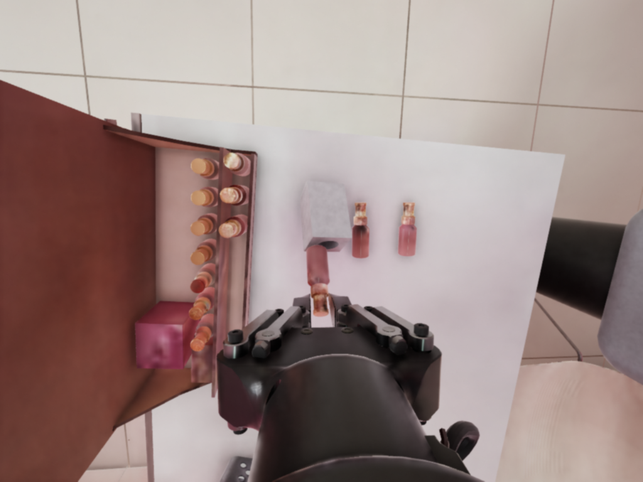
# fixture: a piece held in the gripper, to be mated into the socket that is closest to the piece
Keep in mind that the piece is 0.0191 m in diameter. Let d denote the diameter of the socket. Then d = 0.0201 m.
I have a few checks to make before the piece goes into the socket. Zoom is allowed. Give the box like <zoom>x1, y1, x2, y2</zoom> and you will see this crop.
<zoom>260, 190, 380, 310</zoom>
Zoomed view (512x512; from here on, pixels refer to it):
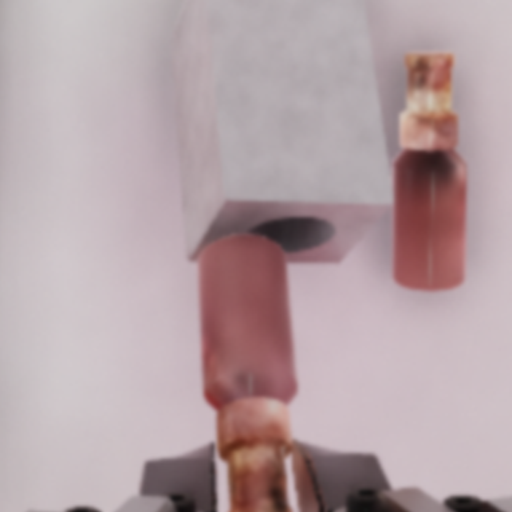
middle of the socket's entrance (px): (289, 235)
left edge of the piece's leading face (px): (197, 258)
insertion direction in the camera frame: [-0.09, -0.92, 0.39]
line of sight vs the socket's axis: 68°
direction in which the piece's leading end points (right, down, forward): [-0.07, -0.84, 0.54]
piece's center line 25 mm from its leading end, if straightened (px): (251, 368)
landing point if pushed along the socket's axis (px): (239, 235)
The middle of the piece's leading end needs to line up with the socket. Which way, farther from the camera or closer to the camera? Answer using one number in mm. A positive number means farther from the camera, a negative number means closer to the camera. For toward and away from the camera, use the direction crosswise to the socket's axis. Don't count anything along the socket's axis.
3
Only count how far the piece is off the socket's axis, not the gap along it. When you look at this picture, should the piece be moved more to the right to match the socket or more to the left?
right
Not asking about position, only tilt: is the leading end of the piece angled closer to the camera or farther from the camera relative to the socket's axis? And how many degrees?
10° farther
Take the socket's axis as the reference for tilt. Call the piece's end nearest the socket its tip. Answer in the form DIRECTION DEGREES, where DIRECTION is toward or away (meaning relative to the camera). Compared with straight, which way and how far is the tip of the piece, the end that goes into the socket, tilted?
away 10
